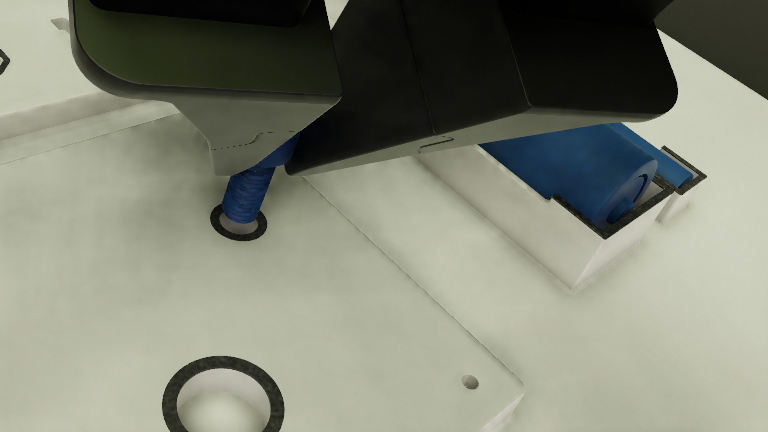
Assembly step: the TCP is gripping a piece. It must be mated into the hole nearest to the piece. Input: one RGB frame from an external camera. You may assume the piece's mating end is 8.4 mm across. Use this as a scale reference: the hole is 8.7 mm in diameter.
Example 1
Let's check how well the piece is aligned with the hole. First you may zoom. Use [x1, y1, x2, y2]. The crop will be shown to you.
[160, 140, 290, 270]
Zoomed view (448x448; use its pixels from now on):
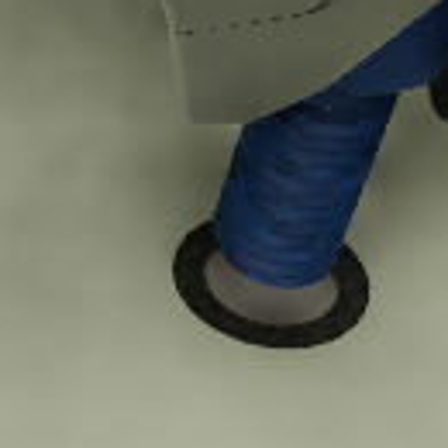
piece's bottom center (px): (274, 239)
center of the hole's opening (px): (272, 278)
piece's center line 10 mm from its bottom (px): (308, 136)
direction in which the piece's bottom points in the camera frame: [-0.33, 0.63, 0.70]
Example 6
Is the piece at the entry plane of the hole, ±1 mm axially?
no
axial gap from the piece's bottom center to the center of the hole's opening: 0.6 cm
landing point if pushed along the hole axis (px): (260, 301)
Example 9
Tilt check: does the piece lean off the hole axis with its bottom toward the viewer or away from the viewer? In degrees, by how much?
away, 6°
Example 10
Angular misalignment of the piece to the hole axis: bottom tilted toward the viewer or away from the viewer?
away
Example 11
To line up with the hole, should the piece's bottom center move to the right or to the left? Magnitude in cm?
0.0 cm
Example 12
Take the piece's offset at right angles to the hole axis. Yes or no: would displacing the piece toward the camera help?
No
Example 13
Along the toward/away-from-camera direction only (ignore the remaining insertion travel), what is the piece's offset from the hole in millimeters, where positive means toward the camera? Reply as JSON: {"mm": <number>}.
{"mm": 2}
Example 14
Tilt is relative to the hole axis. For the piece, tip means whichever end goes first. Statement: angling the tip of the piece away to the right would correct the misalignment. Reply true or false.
true
